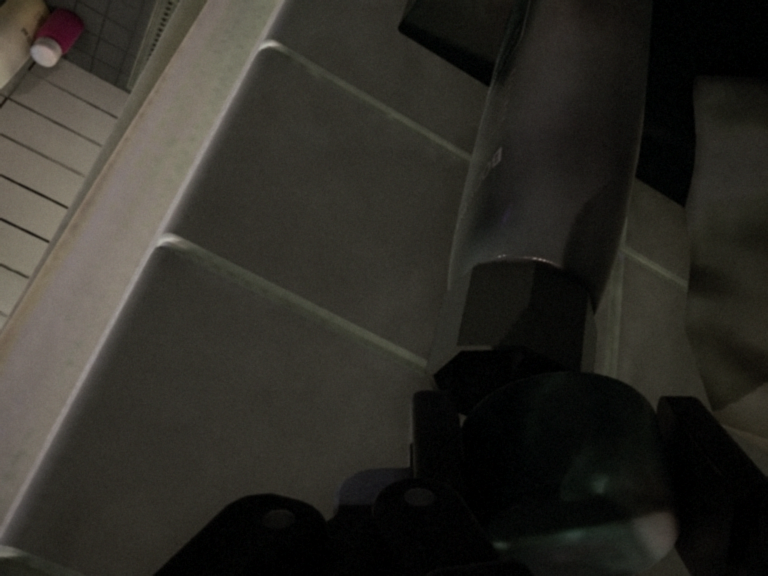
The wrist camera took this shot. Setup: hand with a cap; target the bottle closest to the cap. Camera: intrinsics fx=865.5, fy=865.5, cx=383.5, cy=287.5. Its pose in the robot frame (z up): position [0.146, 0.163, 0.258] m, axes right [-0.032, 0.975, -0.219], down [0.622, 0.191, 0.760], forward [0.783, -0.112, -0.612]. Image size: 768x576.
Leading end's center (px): (555, 427)
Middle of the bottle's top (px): (507, 392)
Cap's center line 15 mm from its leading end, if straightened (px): (546, 502)
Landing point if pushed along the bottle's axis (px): (558, 402)
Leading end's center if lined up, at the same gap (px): (503, 417)
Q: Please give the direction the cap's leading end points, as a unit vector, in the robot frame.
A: [0.09, -0.21, -0.97]
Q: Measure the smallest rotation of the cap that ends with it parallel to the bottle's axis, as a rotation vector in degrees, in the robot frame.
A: [12, 5, 0]
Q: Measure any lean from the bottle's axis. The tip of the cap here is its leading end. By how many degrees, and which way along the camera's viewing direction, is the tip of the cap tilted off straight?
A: 4° away from the camera
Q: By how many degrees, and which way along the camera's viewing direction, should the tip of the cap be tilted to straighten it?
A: 4° toward the camera
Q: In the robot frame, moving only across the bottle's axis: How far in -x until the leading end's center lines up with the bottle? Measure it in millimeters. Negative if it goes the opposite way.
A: -0.3
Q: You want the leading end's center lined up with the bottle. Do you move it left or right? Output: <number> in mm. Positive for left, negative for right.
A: 9.5
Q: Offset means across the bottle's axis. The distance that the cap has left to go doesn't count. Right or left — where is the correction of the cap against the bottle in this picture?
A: Left
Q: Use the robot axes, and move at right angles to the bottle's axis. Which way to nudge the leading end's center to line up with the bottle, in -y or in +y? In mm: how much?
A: 9.5 mm -y
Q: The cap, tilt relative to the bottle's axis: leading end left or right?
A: Left
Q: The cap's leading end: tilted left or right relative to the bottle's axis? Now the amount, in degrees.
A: 13° left
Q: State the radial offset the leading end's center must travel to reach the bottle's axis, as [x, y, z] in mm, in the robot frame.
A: [0.3, -9.5, 0.0]
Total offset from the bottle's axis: 9.5 mm
